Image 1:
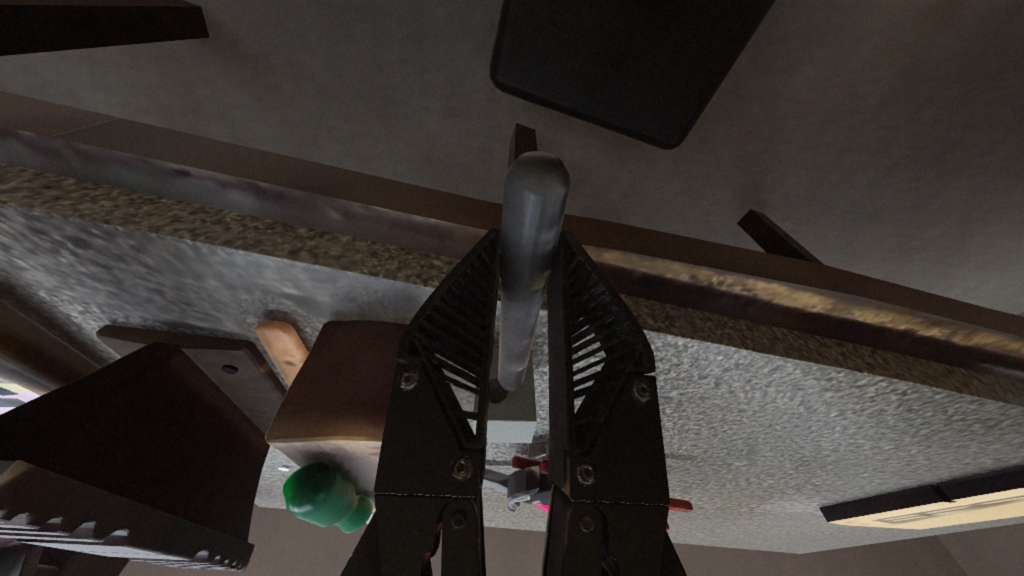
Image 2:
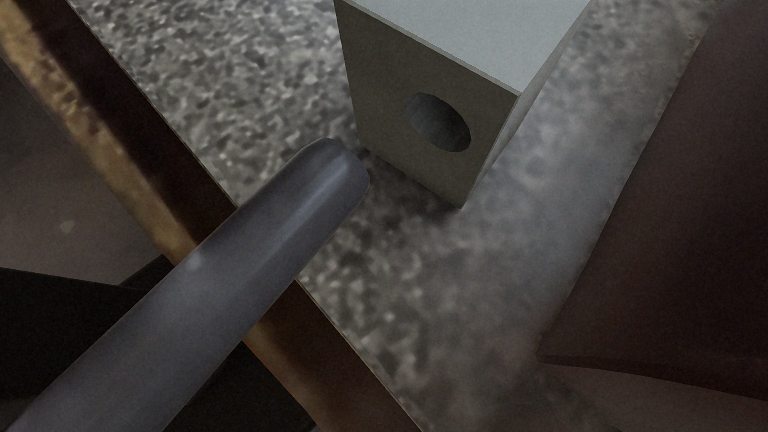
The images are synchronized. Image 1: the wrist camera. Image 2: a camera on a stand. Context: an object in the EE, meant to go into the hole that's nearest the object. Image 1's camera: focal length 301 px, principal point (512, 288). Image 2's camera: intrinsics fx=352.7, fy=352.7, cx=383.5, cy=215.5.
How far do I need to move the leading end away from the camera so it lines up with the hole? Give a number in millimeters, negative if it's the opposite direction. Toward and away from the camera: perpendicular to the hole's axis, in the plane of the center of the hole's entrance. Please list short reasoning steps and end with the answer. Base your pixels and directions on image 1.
Image 1: leading end at (510, 379), hole at (495, 390)
Image 2: leading end at (343, 163), hole at (436, 124)
Let g be the gap along the axis, d the offset away from image 1's camera, and s the offset to the right in image 1
s ≈ 9.4 mm
In image 1 it looks 6.5 mm out along the axis: 0.47 g + 0.88 d - 0.04 s = 6.5
In image 2 it looks 17.7 mm out along the axis: 0.86 g + 0.49 d + 0.11 s = 17.7
Solving: g = 21.5 mm, d = -3.6 mm
Final answer: +3.6
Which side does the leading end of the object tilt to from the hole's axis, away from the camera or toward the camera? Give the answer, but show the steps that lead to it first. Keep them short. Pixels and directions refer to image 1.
If it were straight, the object would be seen about 30° from end-on
It's seen about 22° from end-on
Its back end leans 30 - 22 = 8° toward the camera, so its leading end points away from the camera
Final answer: away
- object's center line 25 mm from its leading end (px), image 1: (512, 362)
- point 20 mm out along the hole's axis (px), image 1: (495, 374)
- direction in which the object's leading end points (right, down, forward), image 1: [-0.06, 0.63, 0.77]
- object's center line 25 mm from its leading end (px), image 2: (256, 254)
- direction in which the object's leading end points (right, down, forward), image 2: [0.59, -0.71, 0.37]
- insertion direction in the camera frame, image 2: [0.59, -0.77, 0.24]
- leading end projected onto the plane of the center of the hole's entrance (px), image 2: (404, 92)
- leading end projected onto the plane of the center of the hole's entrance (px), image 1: (508, 396)
